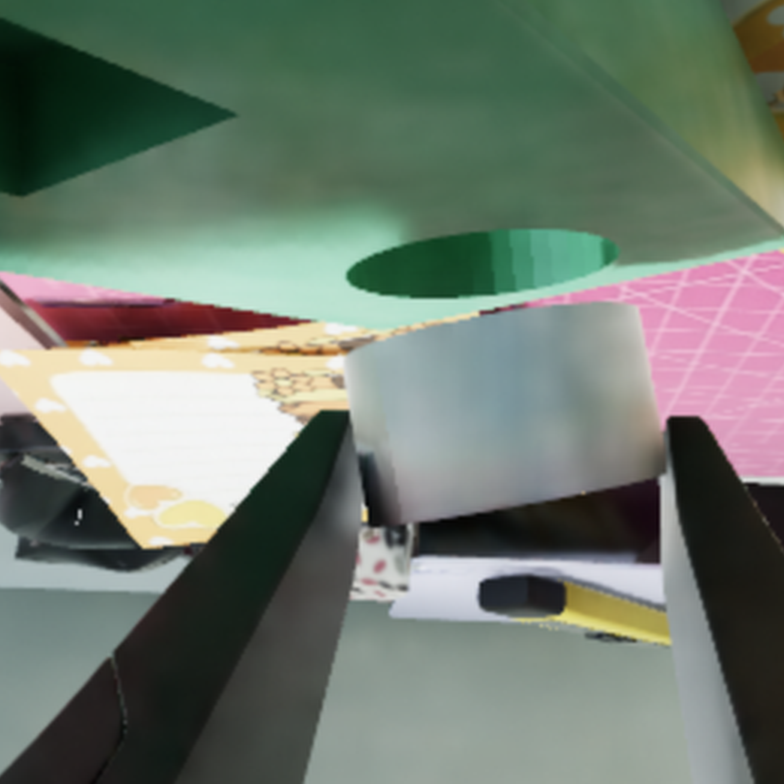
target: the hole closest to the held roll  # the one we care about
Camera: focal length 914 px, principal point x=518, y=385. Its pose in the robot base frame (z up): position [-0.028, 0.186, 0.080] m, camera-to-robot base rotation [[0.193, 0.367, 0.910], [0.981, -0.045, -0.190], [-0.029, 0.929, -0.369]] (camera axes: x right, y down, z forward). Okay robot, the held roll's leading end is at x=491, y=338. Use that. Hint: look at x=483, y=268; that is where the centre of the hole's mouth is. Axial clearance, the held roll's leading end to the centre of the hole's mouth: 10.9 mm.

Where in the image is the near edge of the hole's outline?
x=479, y=231

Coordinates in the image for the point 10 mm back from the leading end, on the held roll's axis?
x=506, y=423

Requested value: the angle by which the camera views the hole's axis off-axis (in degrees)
77

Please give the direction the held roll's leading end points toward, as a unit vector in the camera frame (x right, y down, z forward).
[-0.18, -0.98, 0.08]

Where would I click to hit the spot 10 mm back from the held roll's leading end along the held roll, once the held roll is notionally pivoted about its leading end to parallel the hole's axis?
x=499, y=424

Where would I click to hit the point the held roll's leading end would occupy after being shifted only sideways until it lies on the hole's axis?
x=491, y=352

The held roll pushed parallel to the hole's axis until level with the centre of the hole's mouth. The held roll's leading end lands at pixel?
x=482, y=247

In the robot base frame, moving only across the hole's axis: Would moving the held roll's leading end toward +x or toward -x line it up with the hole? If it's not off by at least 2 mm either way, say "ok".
+x

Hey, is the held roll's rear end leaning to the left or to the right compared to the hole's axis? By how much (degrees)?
4° right

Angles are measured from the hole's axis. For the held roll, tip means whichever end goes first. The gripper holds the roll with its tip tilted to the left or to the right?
The tip is tilted to the left.

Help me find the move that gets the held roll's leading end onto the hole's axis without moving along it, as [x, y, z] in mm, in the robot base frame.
[10.3, -2.4, -2.9]

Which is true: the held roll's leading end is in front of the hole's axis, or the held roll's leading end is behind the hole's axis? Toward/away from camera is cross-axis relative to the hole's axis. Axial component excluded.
In front

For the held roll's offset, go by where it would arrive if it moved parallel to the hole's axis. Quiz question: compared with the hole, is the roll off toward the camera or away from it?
Toward it

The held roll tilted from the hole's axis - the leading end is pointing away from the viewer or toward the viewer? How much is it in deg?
1° toward

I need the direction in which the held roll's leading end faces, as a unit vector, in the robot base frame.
[-0.32, -0.15, -0.94]

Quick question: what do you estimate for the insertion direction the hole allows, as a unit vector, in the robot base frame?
[-0.29, -0.07, -0.95]
